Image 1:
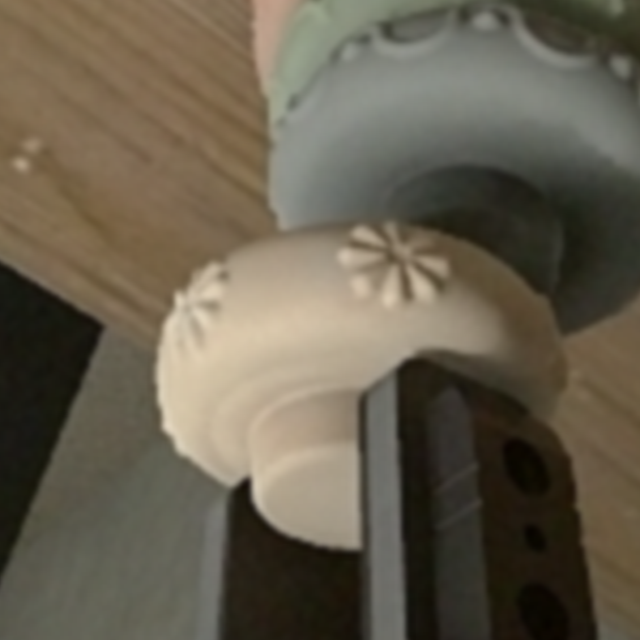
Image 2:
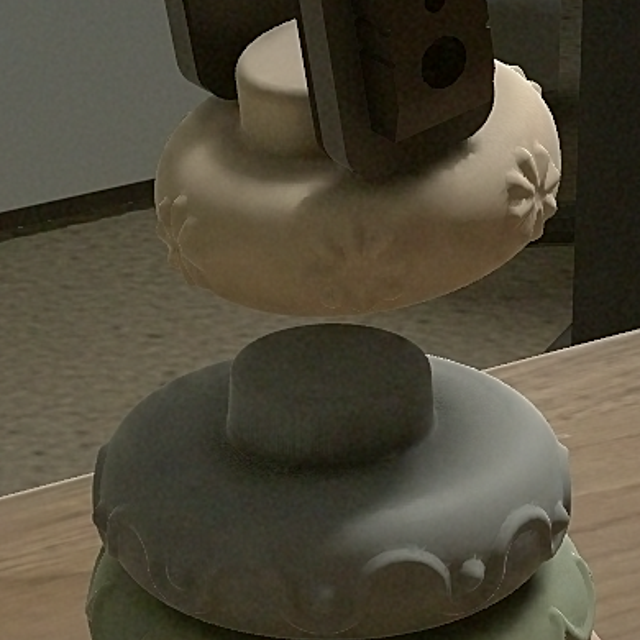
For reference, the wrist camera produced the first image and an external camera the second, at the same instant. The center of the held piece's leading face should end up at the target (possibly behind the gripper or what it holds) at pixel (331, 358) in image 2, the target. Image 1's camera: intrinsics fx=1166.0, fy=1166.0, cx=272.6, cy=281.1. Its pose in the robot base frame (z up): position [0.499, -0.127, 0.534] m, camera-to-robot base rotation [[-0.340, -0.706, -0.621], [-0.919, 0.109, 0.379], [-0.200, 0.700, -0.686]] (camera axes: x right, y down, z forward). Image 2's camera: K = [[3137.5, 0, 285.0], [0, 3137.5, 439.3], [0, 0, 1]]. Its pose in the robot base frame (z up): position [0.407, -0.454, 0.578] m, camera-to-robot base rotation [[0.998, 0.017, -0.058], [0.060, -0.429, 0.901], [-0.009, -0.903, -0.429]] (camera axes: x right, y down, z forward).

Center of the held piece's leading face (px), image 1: [356, 328]
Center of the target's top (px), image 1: [462, 277]
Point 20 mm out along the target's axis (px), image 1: [449, 385]
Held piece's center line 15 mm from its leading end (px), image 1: [357, 423]
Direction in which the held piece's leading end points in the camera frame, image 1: [0.04, -0.78, 0.62]
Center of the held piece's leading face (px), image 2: [367, 233]
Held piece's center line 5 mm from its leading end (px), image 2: [361, 199]
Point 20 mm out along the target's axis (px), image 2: [330, 211]
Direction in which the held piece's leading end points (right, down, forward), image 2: [0.16, 0.84, 0.52]
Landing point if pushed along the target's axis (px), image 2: [366, 320]
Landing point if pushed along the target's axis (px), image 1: [369, 266]
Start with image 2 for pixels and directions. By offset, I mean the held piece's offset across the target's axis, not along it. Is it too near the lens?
No
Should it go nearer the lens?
Yes
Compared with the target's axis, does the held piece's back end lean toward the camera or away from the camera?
Toward
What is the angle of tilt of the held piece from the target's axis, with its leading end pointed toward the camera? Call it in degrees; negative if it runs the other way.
-6
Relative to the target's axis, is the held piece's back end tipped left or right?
Left
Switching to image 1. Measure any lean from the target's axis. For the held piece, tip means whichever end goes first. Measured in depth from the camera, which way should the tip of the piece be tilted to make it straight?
Away from the camera
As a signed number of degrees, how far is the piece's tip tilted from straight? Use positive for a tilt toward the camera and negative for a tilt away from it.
+6°
